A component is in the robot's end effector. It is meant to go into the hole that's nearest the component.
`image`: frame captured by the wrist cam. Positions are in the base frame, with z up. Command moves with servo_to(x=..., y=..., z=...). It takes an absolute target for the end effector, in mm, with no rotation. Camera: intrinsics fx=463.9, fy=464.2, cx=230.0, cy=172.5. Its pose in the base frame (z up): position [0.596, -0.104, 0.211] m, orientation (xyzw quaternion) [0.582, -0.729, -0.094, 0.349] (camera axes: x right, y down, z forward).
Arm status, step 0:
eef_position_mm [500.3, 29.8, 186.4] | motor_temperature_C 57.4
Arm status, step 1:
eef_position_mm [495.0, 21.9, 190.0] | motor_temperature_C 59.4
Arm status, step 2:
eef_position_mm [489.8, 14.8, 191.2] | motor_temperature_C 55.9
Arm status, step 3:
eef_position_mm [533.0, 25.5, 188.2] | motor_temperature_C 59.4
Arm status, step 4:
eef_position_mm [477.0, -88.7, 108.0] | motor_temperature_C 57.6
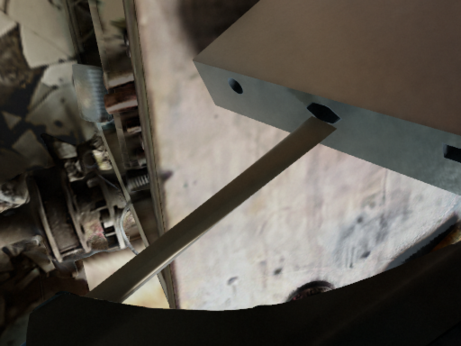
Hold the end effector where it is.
servo_to(x=477.0, y=-88.7, z=108.0)
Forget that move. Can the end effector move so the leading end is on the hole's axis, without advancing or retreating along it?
servo_to(x=478.4, y=-87.6, z=106.3)
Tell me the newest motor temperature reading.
57.6 C
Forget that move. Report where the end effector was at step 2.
[489.8, 14.8, 191.2]
